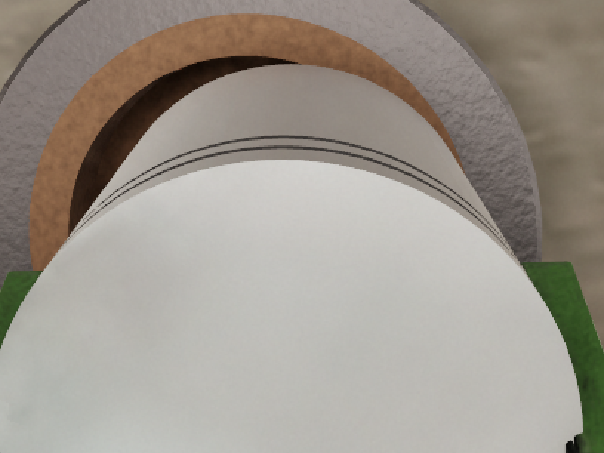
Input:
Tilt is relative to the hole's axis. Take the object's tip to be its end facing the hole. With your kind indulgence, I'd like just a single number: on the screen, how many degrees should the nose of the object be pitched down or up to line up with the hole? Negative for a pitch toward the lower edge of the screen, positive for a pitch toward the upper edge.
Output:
-4°
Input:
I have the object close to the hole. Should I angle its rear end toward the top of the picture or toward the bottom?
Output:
Top
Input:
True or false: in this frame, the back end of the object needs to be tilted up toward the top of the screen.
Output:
True
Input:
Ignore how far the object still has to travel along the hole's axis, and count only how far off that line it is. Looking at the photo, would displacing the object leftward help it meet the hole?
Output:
Yes
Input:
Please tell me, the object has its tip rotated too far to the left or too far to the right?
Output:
Too far to the left.
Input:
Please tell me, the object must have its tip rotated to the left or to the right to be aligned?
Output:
To the right.
